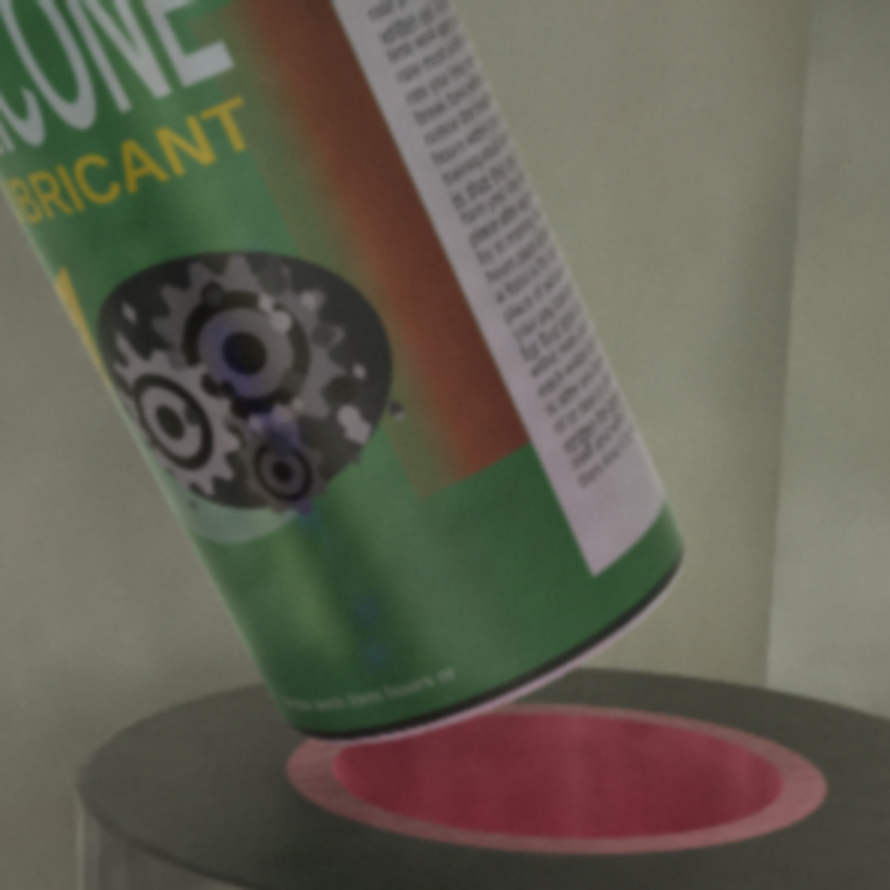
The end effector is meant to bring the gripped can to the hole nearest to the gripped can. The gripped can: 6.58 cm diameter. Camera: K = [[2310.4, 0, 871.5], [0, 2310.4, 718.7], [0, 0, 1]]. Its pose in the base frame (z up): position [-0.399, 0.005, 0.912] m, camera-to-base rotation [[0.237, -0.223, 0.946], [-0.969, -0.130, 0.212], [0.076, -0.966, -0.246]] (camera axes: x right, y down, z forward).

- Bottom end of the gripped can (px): (491, 637)
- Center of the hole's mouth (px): (561, 770)
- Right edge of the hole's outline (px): (782, 778)
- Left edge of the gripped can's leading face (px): (296, 715)
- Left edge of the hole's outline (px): (333, 762)
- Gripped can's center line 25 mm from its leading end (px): (421, 491)
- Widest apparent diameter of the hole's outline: 451 px
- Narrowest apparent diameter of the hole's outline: 124 px
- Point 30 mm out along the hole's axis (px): (569, 579)
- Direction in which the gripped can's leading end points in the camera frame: [0.35, 0.85, 0.40]
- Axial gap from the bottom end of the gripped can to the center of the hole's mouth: 20.2 mm
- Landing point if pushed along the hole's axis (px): (487, 765)
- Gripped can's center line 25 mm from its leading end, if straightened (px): (497, 474)

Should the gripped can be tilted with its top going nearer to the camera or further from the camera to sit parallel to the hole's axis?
Further

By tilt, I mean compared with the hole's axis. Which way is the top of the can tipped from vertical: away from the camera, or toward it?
toward

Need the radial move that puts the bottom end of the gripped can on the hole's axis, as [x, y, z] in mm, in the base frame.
[2.8, -11.1, 0.0]

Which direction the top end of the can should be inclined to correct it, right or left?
It should be inclined to the right.

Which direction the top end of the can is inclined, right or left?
It is inclined to the left.

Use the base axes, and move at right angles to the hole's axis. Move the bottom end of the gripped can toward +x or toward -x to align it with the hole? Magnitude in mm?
2.8 mm +x

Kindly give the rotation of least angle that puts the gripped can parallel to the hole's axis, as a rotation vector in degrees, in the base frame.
[21, 16, 0]

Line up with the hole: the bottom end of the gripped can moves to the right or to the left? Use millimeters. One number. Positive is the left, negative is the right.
-11.3

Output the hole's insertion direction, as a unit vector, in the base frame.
[0.00, 0.00, -1.00]
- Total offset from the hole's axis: 11.4 mm
